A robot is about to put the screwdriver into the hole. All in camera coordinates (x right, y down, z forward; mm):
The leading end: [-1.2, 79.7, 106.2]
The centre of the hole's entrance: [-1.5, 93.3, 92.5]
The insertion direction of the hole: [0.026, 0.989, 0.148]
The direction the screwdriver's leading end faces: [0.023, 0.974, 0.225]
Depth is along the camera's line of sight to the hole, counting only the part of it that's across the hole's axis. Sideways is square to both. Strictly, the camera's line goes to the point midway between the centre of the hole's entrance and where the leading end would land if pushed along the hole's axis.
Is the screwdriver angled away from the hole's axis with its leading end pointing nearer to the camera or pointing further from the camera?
Further
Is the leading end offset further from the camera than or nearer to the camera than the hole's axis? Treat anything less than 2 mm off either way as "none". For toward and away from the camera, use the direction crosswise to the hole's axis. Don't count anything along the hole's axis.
Further
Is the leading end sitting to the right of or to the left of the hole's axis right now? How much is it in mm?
Right, 1.3 mm
